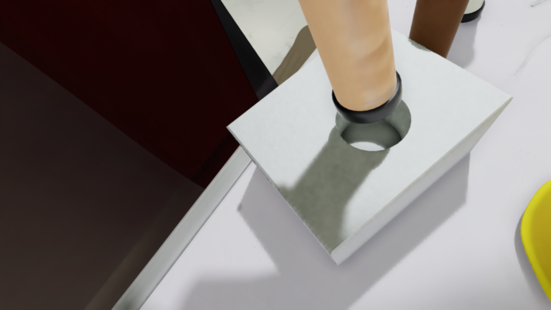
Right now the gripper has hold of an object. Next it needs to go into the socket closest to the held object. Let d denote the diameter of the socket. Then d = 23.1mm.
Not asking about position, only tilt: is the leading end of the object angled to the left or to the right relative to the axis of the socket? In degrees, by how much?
right, 9°

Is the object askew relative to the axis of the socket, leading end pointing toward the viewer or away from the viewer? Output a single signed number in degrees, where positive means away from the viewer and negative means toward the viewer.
-2

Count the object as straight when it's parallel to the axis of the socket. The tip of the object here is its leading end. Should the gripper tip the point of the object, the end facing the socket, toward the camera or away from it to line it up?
Away from it
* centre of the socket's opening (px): (371, 118)
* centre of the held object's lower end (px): (367, 97)
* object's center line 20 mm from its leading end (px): (355, 44)
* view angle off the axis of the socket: 32°
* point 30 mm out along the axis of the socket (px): (378, 48)
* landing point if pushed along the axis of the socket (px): (366, 119)
